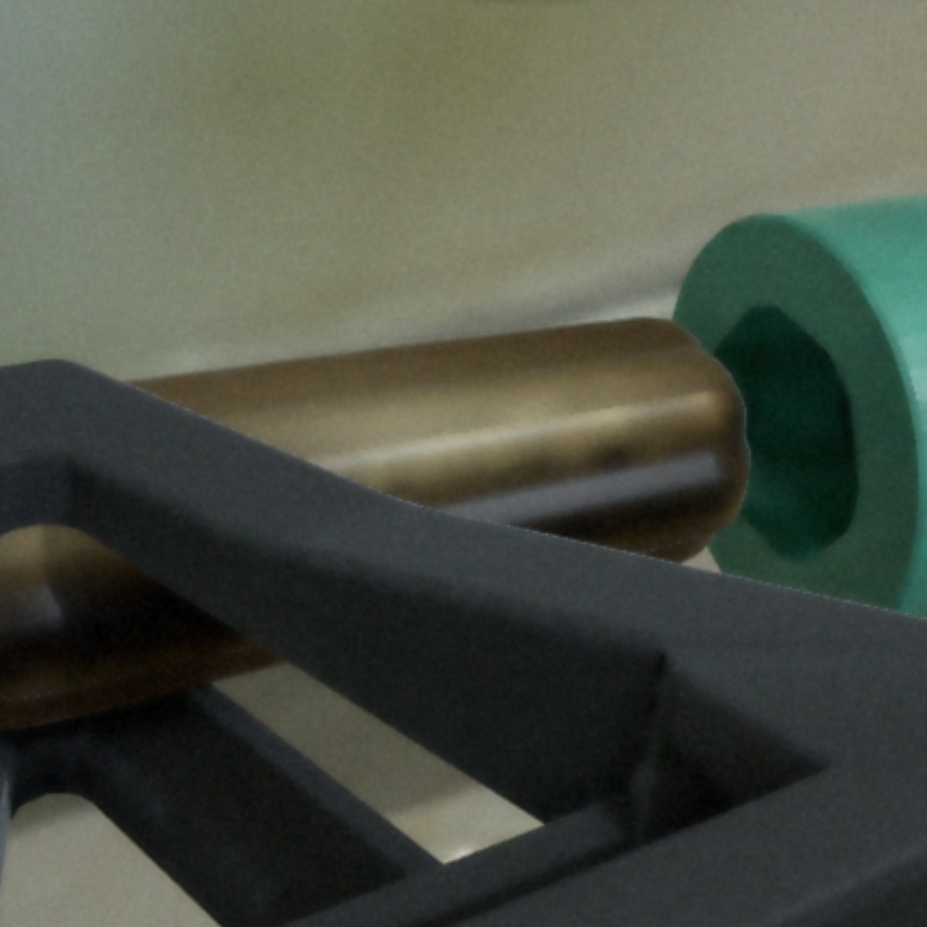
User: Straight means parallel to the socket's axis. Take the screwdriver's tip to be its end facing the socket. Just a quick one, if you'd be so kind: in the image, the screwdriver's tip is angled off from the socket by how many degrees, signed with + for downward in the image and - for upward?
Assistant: +2°

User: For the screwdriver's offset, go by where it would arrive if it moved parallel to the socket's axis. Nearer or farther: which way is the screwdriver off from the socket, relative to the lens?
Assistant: Nearer

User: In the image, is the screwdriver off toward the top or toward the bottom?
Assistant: Top

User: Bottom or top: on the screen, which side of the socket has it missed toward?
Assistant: top

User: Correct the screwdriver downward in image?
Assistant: Yes

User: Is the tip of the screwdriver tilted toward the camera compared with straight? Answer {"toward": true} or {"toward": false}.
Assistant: {"toward": true}
